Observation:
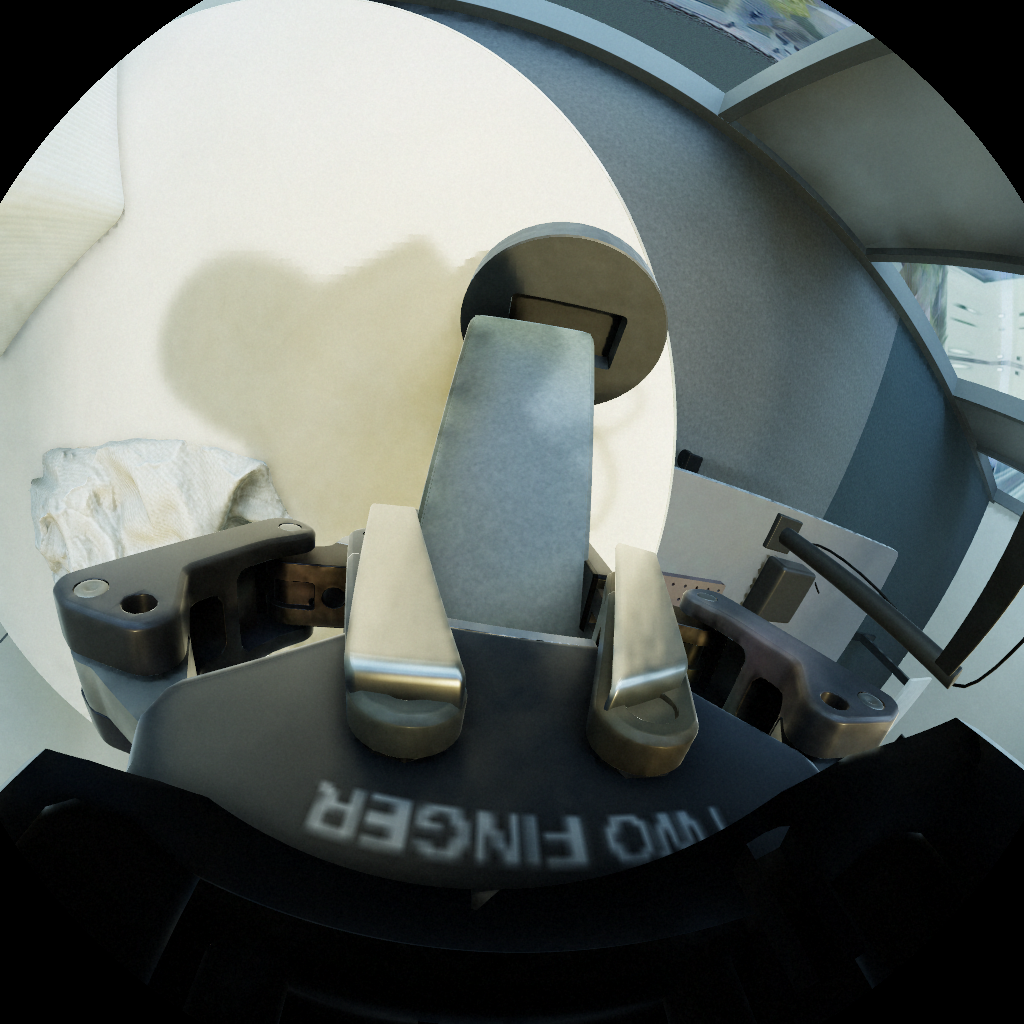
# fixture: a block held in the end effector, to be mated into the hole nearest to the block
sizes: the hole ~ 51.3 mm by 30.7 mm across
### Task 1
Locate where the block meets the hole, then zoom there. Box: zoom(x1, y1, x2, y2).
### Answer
zoom(250, 240, 690, 680)
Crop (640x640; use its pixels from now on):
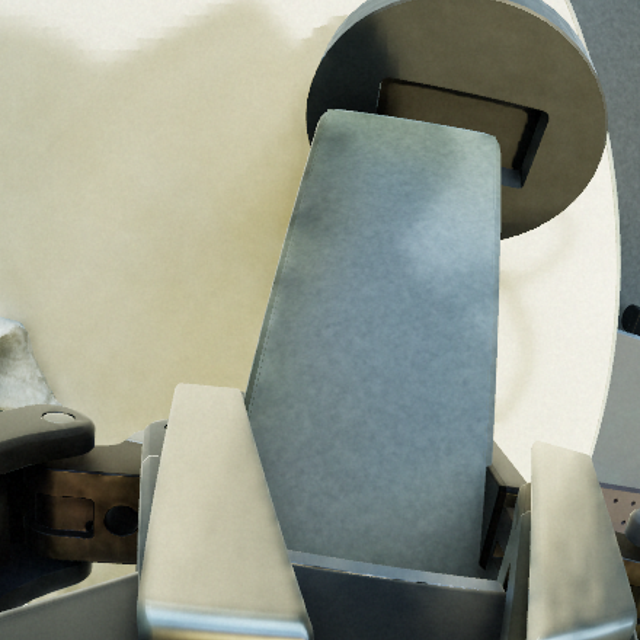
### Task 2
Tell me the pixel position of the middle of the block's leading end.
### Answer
(407, 154)
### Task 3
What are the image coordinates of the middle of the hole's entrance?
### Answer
(456, 134)
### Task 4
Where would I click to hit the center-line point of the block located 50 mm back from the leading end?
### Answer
(386, 292)
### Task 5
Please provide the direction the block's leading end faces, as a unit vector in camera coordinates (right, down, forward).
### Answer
[0.12, -0.90, 0.42]
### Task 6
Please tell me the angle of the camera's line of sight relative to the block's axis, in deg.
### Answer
42°
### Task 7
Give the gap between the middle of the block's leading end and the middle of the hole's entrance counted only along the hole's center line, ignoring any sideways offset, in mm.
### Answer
13.8 mm
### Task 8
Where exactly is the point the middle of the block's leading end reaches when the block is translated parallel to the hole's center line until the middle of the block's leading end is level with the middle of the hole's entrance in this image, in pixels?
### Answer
(410, 130)
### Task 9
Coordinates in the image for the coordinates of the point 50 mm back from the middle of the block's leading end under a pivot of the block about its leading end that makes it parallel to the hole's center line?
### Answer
(391, 273)
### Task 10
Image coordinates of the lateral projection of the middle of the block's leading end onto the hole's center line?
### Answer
(456, 159)
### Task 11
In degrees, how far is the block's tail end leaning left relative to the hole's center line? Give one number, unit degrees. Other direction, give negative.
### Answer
1
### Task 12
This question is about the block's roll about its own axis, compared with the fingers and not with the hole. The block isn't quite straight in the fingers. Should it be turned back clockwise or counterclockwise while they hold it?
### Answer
It should be turned back clockwise, 3 degrees.
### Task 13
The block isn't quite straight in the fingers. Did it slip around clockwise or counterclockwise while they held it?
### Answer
It slipped around counterclockwise, 3 degrees.
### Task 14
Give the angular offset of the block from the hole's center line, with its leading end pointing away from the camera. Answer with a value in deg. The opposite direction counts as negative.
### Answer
-8
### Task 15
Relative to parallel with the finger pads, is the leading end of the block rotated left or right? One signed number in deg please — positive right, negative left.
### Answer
0
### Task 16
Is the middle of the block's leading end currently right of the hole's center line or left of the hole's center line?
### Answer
left
